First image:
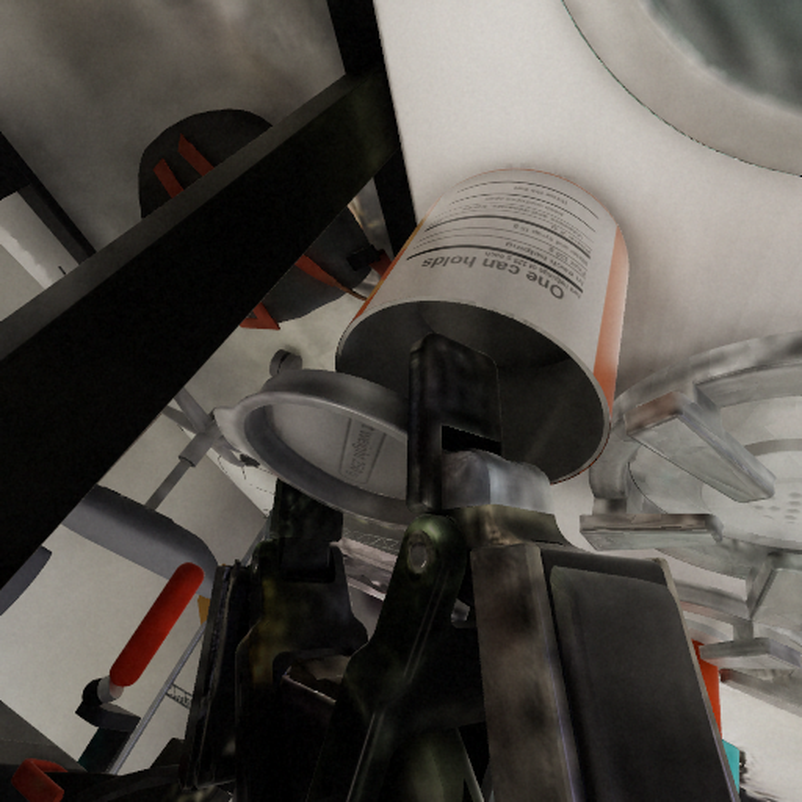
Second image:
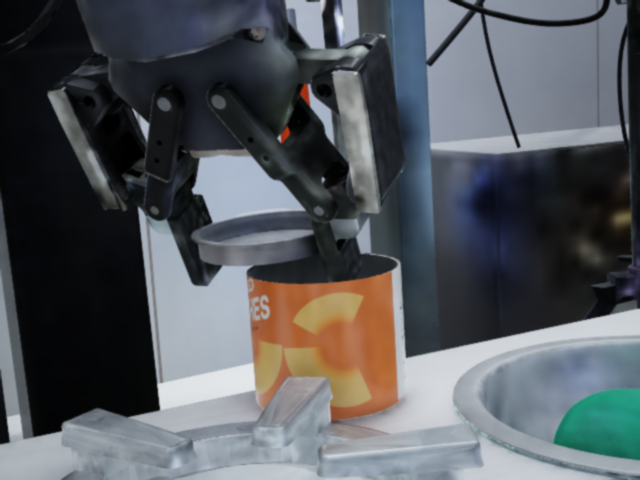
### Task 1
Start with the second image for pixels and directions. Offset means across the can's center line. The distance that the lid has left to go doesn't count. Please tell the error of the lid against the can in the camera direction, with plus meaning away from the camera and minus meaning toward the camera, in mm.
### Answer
+19 mm
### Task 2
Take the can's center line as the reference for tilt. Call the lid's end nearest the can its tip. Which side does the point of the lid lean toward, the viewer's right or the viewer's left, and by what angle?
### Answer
The viewer's right, 3°
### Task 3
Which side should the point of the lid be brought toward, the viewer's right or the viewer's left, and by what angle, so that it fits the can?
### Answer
The viewer's left, 3°
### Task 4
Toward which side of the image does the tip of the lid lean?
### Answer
Right
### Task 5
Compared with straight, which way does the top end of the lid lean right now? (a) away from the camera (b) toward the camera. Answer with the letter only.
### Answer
b
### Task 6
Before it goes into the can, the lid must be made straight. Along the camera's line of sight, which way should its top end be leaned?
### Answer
Away from the camera
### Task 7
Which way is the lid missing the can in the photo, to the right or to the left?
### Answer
It's missing it to the left.
